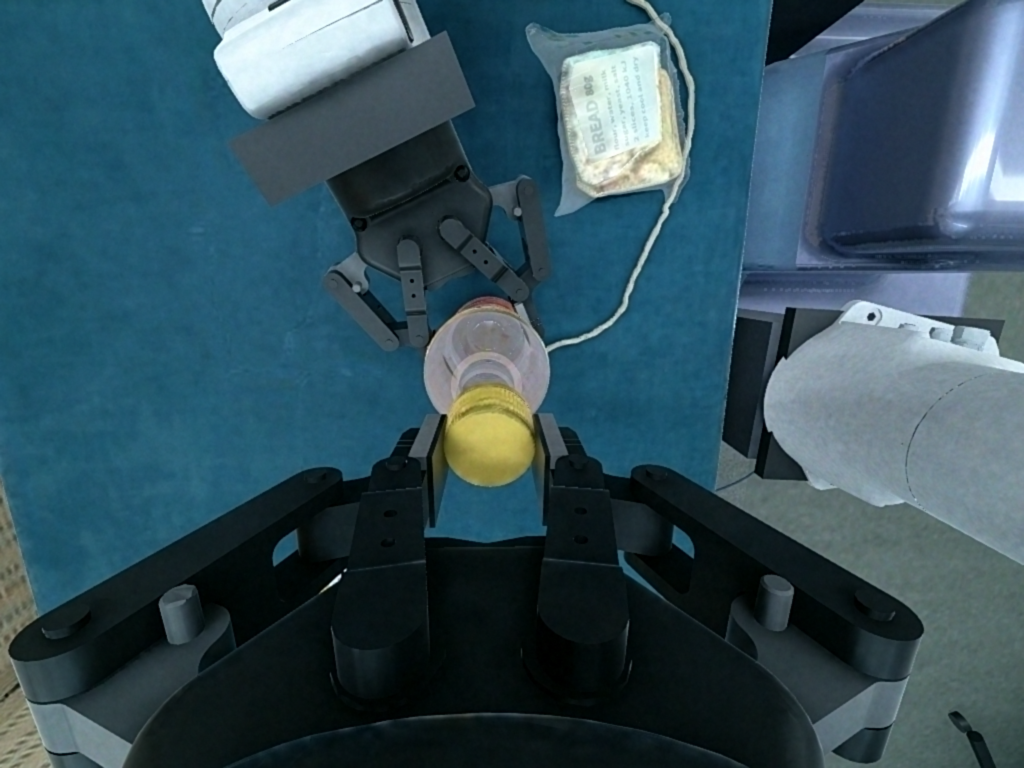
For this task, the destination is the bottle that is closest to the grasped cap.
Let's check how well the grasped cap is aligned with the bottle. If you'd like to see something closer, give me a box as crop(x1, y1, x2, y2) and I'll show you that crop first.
crop(390, 290, 570, 470)
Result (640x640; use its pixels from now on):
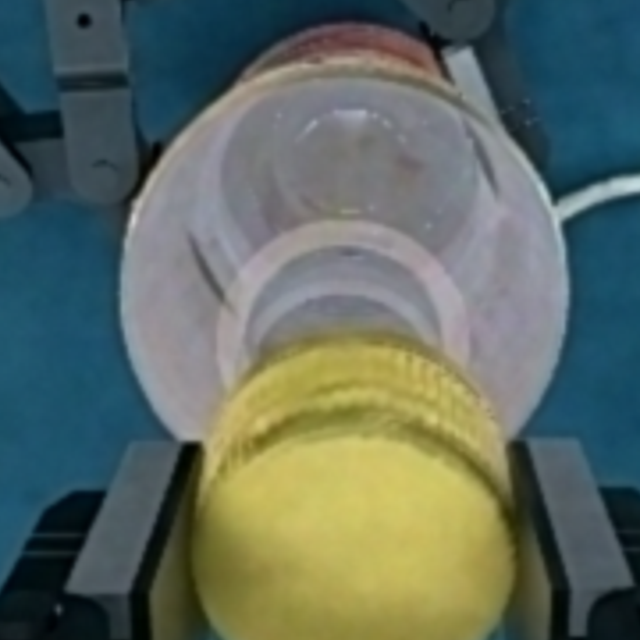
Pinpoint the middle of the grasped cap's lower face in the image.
(355, 467)
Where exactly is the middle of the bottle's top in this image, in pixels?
(341, 385)
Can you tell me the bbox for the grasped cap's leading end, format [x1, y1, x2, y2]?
[205, 328, 504, 596]
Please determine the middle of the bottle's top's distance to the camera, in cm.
18.8 cm
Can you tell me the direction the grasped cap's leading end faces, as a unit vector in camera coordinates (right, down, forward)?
[-0.04, -0.37, 0.93]
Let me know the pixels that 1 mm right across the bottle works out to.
8.6
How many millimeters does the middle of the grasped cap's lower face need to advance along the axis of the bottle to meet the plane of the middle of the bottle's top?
24.8 mm
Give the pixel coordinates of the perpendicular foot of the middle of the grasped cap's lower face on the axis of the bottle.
(336, 449)
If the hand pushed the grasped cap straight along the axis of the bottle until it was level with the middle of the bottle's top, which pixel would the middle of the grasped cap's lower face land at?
(358, 401)
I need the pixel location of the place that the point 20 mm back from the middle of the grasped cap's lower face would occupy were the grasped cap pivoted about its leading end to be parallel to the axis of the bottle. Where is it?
(353, 536)
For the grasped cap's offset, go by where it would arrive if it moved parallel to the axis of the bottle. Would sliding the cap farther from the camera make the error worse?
Yes
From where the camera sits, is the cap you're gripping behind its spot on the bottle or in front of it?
Behind
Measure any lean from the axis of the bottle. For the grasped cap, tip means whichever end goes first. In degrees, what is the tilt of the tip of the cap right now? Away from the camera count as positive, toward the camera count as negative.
-8°
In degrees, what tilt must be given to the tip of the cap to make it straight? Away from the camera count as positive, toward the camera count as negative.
+8°
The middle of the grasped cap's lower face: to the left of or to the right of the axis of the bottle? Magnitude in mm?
Right, 2.1 mm
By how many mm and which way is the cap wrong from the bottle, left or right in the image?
2.1 mm right
